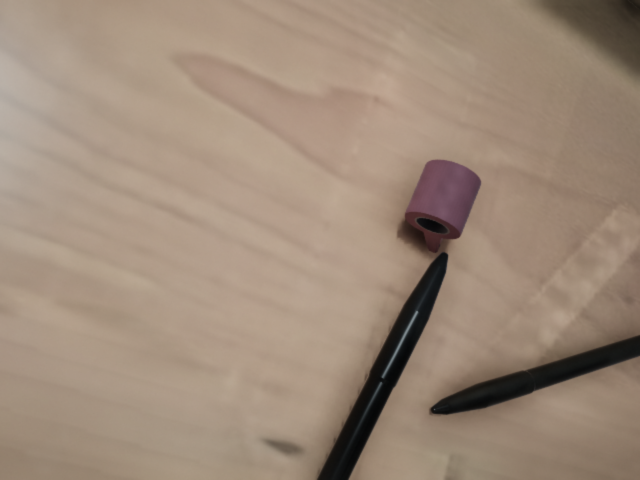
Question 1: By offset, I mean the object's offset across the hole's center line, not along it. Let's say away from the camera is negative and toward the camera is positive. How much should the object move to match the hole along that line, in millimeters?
+5 mm
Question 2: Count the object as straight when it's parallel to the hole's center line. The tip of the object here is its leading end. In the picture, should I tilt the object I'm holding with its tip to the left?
Yes
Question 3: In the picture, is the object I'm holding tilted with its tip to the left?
No
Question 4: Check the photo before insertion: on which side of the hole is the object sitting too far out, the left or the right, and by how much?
The right, 7 mm
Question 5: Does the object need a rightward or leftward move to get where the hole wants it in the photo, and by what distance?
Leftward, 7 mm
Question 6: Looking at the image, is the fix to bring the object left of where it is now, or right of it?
The fix is to bring it left.
